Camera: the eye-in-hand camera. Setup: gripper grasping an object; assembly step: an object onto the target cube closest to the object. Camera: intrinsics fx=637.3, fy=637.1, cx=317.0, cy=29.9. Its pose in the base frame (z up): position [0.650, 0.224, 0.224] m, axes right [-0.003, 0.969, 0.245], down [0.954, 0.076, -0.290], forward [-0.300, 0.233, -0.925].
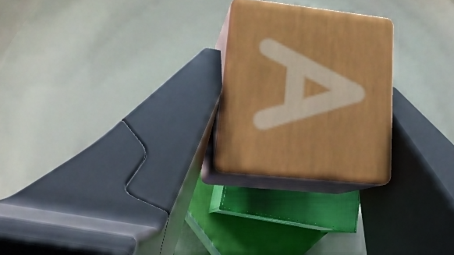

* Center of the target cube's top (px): (300, 150)
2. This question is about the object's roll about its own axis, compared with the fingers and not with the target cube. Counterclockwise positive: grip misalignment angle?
+5°
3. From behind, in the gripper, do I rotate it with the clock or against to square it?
with
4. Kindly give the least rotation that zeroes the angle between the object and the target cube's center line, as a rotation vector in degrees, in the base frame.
[0, 0, 0]
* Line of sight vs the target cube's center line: 14°
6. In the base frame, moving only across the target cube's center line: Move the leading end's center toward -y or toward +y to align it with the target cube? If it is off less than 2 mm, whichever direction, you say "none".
+y
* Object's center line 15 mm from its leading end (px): (293, 104)
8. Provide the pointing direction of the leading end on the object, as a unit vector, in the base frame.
[0.00, 0.00, -1.00]
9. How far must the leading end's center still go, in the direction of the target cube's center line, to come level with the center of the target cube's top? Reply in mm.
Can't tell exactly from nearly end-on: roughly 5 to 21 mm. A look from the side would settle it.
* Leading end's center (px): (278, 117)
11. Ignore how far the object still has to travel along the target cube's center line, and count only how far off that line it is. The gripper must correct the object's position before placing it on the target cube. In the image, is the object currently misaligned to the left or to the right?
To the left
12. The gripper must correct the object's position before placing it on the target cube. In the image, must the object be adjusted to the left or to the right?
To the right
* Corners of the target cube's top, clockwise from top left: (245, 70), (373, 97), (356, 233), (217, 210)
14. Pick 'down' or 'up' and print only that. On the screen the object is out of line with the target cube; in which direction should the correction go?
down
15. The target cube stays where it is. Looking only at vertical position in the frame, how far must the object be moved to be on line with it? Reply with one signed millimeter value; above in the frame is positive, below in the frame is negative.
-5 mm
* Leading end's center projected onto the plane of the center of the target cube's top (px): (268, 125)
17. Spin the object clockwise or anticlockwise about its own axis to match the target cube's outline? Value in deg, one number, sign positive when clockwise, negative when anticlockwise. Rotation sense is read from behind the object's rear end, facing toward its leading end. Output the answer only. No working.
+6
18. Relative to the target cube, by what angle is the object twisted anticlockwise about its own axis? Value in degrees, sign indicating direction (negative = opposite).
+6
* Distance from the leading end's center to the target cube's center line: 9 mm
